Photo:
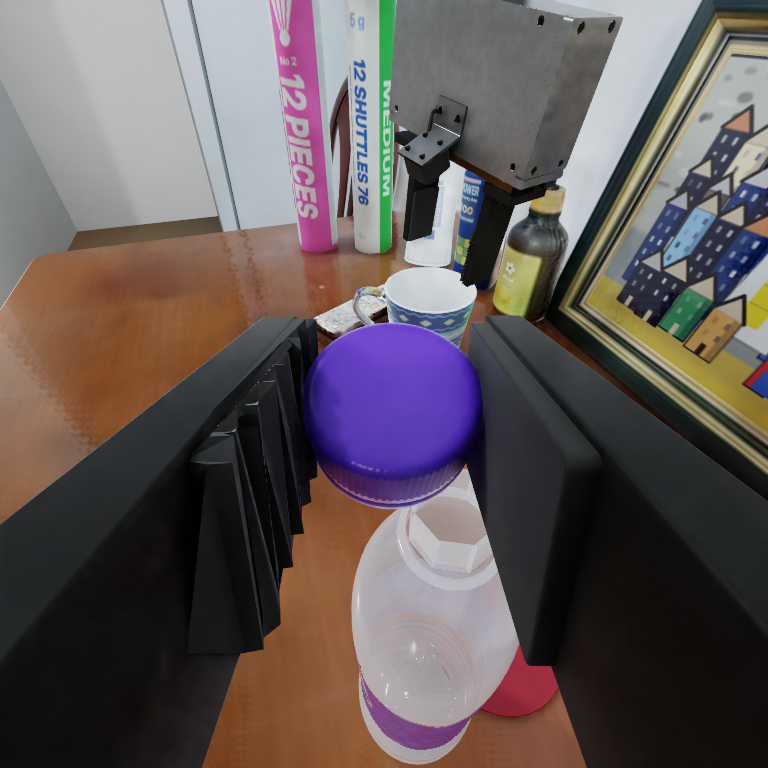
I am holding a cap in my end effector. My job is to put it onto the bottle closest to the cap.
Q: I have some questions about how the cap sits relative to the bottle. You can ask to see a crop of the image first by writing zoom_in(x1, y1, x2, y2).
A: zoom_in(160, 360, 560, 760)
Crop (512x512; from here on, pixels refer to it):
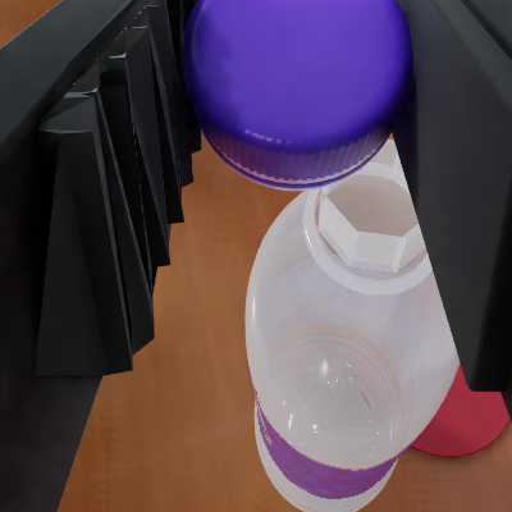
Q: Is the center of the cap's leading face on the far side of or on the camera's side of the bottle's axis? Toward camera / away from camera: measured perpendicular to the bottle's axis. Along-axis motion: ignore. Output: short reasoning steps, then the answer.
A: Bottom at [296, 93], bottle at [380, 185]
Gap along the axis ≈ 33.4 mm
Pushed straight on, it lands at [293, 206]
Its miss has a component of 35.5 px towards the camera
Scale that way ≈ 4.54 px/mm
Offset = 35.5 / 4.54 = 7.8 mm
So: Camera's side
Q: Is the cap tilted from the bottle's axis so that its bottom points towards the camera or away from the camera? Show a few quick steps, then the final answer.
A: Bottom at [296, 93]
10 mm back along its center line: [297, 61]
If it were straight, that would be at [297, 46]
The difference has a component of 12.7 px towards the camera
At about 5.22 px/mm, that's 12.7 / 5.22 = 2.4 mm
Its upper end leans asin(2.4 / 10) = 14° that way, so its bottom points away from the camera
So: Away
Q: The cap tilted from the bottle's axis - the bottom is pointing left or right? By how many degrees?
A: 2° left
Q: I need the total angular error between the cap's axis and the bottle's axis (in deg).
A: 14
